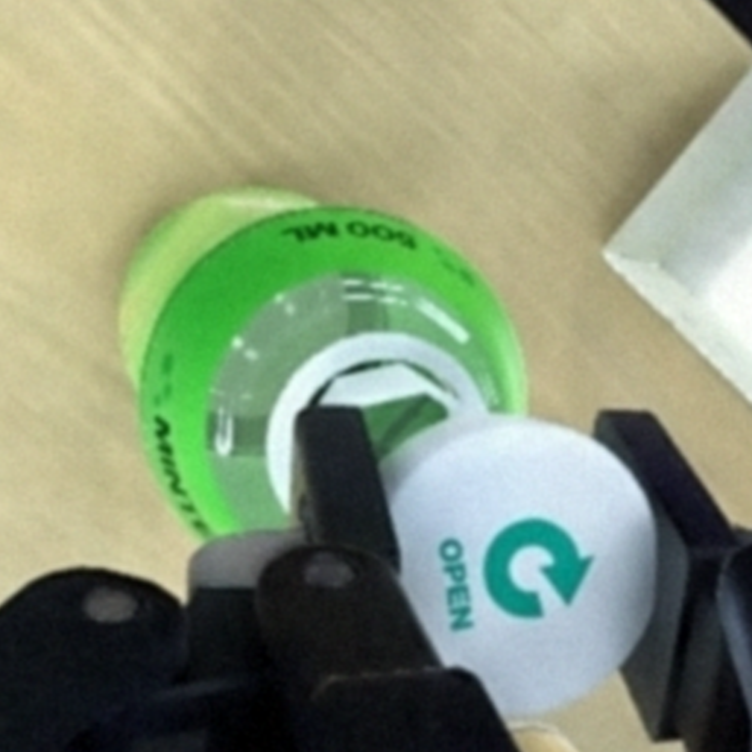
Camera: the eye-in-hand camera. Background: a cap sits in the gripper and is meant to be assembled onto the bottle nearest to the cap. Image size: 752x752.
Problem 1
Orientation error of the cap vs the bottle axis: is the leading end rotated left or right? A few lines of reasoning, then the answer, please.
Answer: Leading end at (480, 547)
20 mm back along its center line: (520, 569)
If it were straight, that would be at (532, 598)
The difference has a component of 12.6 px left
At about 9.78 px/mm, that's 12.6 / 9.78 = 1.3 mm
Its tail end leans asin(1.3 / 20) = 4° that way, so its leading end points right
Answer: right

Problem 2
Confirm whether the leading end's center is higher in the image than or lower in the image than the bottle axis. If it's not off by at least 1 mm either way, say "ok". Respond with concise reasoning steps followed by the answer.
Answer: Leading end at (480, 547), bottle at (408, 474)
Gap along the axis ≈ 31.7 mm
Pushed straight on, it lands at (419, 487)
Its miss has a component of 13.7 px toward the bottom of the picture
Scale that way ≈ 7.49 px/mm
Offset = 13.7 / 7.49 = 1.8 mm
Answer: lower

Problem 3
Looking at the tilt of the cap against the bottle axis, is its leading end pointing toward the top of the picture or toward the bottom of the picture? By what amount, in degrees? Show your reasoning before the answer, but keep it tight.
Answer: Leading end at (480, 547)
20 mm back along its center line: (520, 569)
If it were straight, that would be at (532, 598)
The difference has a component of 29.0 px toward the top of the picture
At about 9.82 px/mm, that's 29.0 / 9.82 = 3.0 mm
Its tail end leans asin(3.0 / 20) = 9° that way, so its leading end points toward the bottom of the picture
Answer: down, 9 degrees

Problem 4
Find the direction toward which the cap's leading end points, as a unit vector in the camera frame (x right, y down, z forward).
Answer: [0.00, 0.08, 1.00]
